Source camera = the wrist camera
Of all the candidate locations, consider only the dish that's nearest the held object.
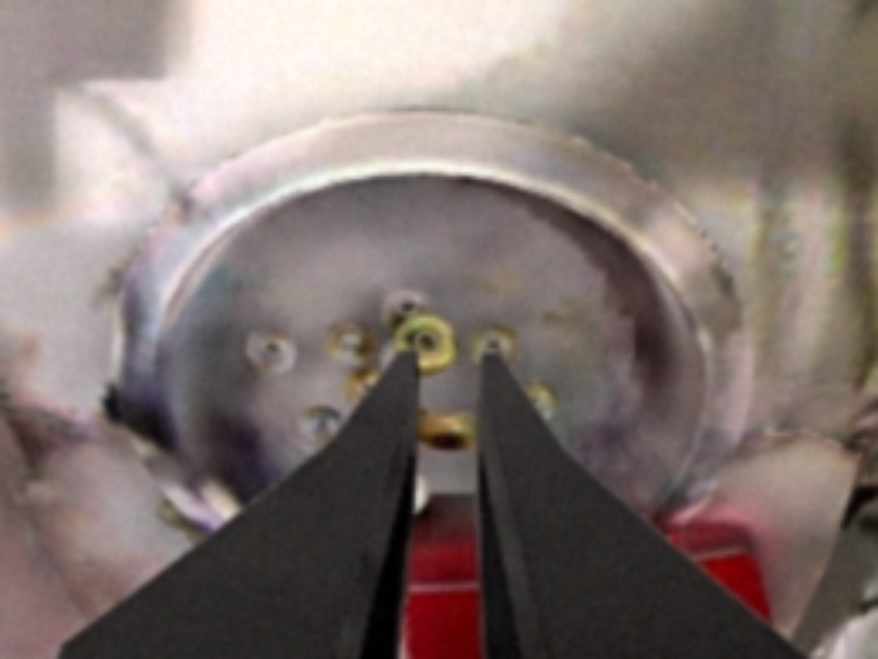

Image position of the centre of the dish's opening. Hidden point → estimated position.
(427,431)
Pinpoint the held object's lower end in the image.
(448,421)
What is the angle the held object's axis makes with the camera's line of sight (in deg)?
69.8
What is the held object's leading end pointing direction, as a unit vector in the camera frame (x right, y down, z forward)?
[0.02, -0.81, 0.59]
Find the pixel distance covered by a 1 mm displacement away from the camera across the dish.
4.4
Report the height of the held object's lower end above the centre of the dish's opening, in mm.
3
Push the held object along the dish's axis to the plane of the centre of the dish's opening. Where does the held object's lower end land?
(449,410)
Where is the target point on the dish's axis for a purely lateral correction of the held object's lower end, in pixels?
(426,443)
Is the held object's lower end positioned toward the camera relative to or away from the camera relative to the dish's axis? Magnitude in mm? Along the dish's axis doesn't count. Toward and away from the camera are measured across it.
5 mm toward
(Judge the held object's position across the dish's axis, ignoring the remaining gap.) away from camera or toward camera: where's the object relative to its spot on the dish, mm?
toward camera, 5 mm
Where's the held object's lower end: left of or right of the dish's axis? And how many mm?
3 mm right
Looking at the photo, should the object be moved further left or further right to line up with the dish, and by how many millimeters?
Further left, 3 mm
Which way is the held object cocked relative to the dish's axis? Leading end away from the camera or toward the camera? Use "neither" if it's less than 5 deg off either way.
toward
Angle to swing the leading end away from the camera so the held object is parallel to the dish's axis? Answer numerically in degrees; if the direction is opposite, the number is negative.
28.6
